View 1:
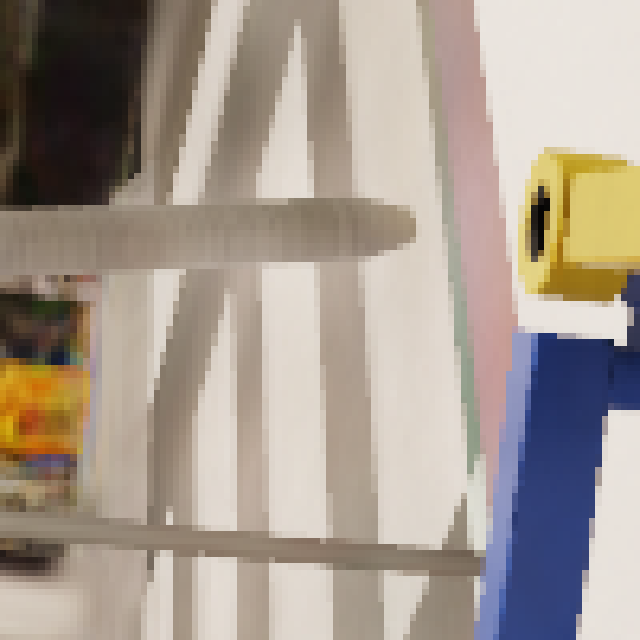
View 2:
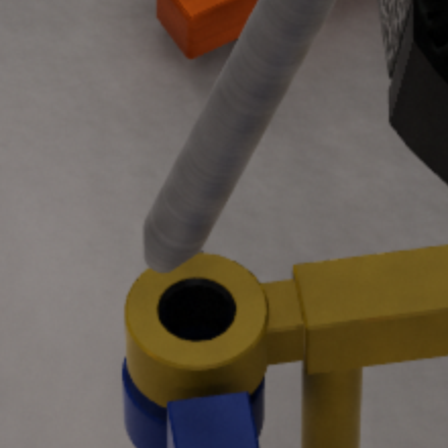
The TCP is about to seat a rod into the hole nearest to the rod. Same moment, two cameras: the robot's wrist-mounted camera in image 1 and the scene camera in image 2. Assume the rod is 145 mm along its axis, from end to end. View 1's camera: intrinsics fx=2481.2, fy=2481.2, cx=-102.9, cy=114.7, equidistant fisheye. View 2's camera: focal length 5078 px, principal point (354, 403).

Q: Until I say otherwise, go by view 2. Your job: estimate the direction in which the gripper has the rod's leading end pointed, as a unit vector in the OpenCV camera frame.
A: [-0.28, 0.45, 0.85]
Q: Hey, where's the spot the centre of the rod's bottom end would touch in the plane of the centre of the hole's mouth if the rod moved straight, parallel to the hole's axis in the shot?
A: (162, 328)
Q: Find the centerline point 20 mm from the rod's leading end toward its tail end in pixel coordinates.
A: (215, 153)
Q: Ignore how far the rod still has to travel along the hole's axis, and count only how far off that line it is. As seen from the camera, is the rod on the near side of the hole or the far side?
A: near
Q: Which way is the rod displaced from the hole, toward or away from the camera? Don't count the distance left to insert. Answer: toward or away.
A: toward
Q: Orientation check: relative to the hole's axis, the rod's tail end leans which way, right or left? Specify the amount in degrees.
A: 15° right
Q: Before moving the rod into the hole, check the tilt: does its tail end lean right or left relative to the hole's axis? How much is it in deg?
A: 15° right
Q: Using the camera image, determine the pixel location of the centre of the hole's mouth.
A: (196, 309)
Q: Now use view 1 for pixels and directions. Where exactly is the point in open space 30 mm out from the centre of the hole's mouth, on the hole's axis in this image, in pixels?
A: (223, 183)
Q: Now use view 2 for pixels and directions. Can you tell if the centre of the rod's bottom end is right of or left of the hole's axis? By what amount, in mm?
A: 3.3 mm left
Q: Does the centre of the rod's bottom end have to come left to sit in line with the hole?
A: no
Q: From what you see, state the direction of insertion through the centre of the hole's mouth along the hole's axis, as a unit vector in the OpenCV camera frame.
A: [-0.02, 0.57, 0.82]
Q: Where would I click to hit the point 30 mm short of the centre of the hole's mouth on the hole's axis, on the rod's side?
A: (194, 118)
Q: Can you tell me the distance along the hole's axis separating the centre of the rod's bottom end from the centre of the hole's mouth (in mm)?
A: 11.5
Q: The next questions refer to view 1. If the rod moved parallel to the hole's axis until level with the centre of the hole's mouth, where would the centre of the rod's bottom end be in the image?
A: (525, 240)
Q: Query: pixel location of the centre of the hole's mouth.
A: (537, 221)
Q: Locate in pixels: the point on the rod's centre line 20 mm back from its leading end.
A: (212, 235)
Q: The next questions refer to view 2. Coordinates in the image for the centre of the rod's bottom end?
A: (161, 257)
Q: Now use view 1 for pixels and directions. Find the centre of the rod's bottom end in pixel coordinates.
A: (409, 226)
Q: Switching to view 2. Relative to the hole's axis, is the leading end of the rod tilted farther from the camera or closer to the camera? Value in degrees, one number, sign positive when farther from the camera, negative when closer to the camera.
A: 7
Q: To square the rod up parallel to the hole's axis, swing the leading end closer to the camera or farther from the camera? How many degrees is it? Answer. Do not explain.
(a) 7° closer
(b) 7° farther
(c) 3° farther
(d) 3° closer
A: a
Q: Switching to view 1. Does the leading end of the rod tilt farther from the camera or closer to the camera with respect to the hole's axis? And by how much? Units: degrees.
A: 15° farther
